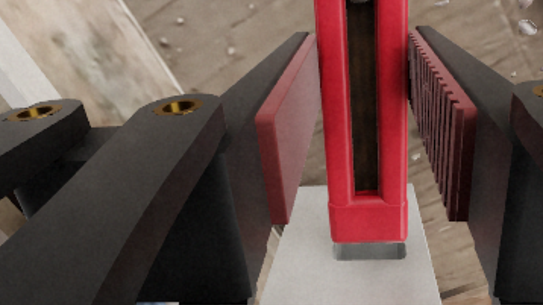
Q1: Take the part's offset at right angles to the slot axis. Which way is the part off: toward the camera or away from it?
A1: Toward the camera, 6.3 mm.
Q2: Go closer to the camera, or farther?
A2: Farther.
